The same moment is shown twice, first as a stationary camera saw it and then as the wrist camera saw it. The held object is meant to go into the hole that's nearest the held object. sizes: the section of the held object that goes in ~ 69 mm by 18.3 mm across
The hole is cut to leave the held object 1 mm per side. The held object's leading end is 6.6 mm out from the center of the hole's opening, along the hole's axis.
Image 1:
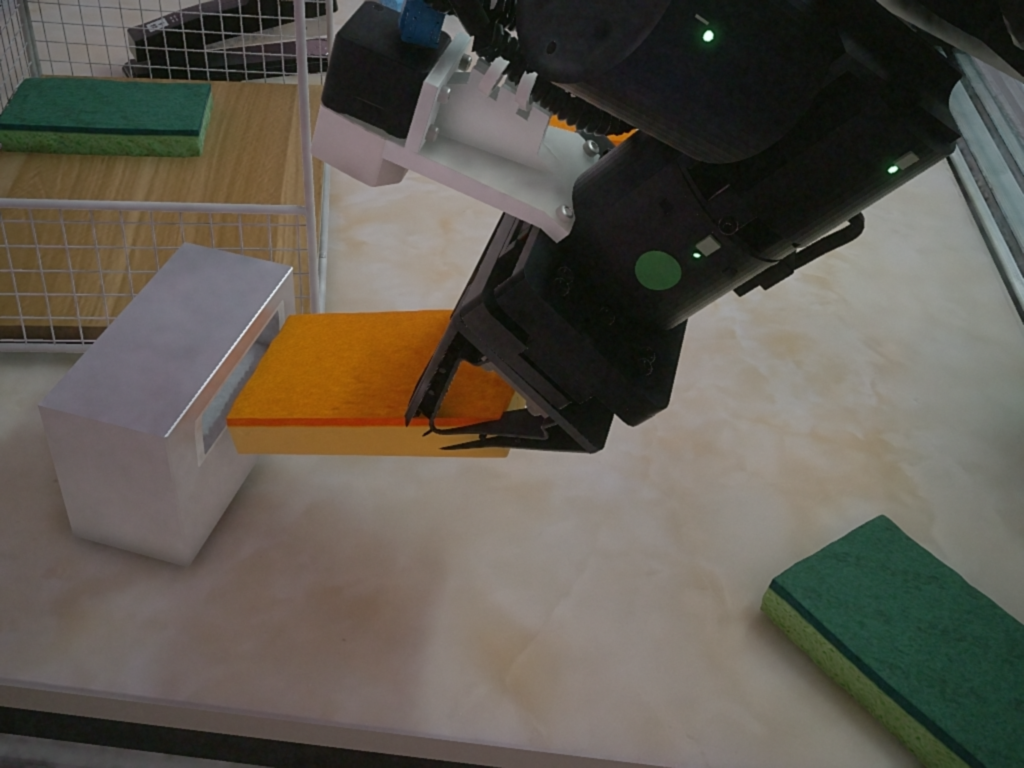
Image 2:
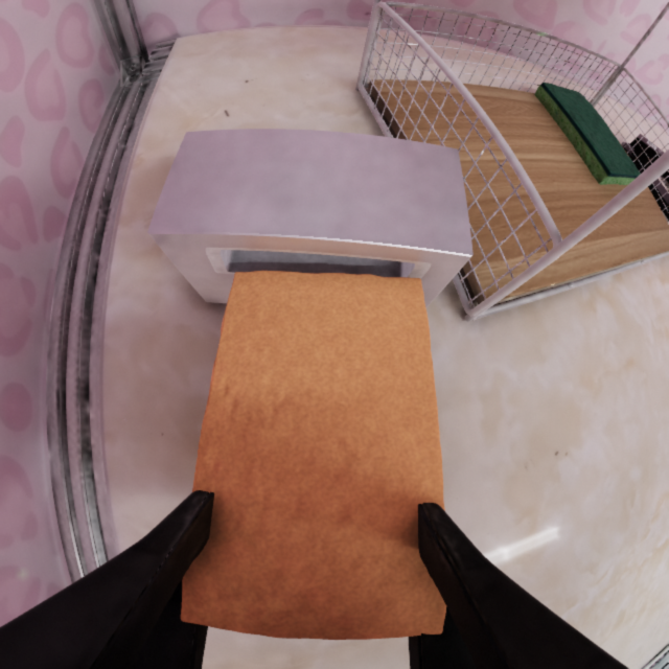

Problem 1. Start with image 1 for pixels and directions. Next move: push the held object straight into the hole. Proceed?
No. Tilt the held object's back end 12.4° down in the image and 10.4° away from the camera, pivoting on its leading end. Shift the held object 1.0 mm down in the image and 5.2 mm toward the camera. Then guide it straight in.
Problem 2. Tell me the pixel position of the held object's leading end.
(263, 381)
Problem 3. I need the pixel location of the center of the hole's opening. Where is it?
(243, 379)
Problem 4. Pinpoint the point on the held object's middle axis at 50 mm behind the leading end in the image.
(375, 380)
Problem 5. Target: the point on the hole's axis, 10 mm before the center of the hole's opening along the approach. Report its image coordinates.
(266, 384)
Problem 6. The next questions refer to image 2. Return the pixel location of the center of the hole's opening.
(314, 266)
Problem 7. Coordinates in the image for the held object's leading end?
(324, 287)
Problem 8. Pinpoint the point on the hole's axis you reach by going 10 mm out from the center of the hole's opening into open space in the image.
(311, 291)
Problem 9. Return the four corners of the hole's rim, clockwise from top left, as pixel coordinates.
(215, 248), (415, 263), (402, 285), (228, 272)
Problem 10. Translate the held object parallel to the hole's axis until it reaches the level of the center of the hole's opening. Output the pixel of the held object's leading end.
(326, 270)
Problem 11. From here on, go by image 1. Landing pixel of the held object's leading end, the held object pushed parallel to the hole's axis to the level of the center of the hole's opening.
(248, 378)
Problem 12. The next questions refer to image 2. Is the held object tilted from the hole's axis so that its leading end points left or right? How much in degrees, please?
left, 0.9°
